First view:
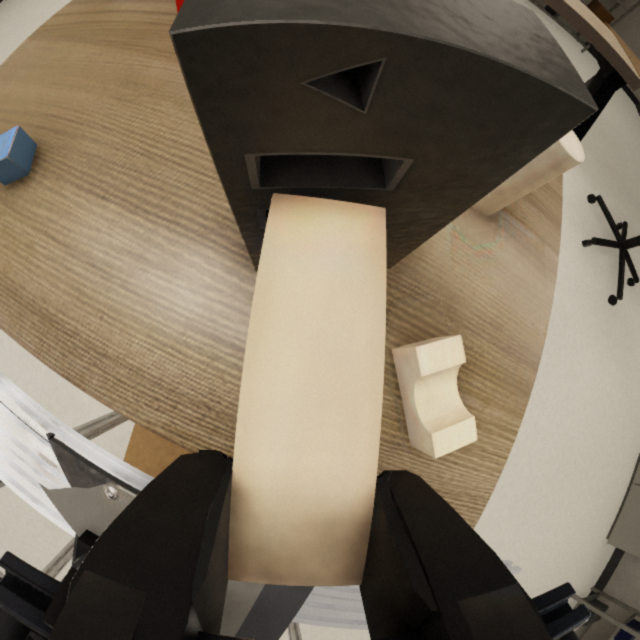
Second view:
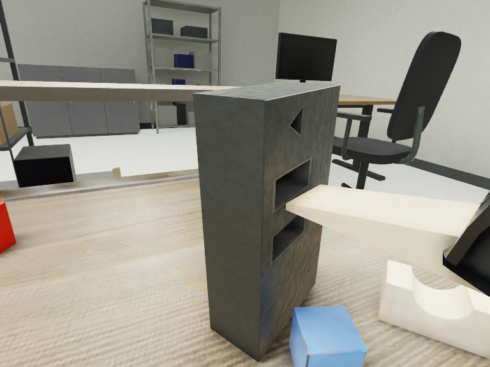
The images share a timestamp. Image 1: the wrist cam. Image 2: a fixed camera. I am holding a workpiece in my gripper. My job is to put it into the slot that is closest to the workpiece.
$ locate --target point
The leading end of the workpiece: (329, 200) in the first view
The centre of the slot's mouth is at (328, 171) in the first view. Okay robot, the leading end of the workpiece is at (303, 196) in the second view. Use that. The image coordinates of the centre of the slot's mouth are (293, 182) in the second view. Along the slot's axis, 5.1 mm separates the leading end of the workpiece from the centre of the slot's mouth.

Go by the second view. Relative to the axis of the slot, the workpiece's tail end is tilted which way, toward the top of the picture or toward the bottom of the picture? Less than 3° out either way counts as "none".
none
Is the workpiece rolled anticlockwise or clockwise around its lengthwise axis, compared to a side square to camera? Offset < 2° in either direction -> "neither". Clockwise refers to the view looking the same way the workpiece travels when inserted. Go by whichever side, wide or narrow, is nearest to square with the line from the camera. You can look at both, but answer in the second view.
Anticlockwise
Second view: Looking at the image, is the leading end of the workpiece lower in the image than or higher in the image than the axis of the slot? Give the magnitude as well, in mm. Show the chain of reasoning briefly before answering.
Leading end at (303, 196), slot at (293, 182)
Gap along the axis ≈ 5.1 mm
Pushed straight in, it lands at (293, 193)
Its miss has a component of 10.1 px toward the bottom of the picture
Scale that way ≈ 2.04 px/mm
Offset = 10.1 / 2.04 = 5.0 mm
Answer: Lower, 5.0 mm
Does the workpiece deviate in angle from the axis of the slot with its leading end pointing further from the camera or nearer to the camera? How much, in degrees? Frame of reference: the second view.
Further, 11°
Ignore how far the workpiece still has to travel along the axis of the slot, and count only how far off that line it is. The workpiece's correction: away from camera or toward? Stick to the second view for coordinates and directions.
Toward the camera.
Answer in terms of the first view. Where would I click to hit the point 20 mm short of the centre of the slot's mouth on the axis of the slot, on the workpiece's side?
(333, 248)
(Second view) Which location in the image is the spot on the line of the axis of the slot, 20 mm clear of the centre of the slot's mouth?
(333, 193)
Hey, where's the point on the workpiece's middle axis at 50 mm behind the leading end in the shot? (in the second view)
(418, 225)
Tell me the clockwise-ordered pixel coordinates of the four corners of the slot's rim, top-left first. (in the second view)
(275, 180), (310, 159), (307, 185), (274, 210)
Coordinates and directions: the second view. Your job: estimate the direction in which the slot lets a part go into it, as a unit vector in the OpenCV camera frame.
[-0.80, -0.24, 0.55]
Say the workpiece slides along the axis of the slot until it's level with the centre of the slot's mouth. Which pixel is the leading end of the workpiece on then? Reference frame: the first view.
(328, 183)
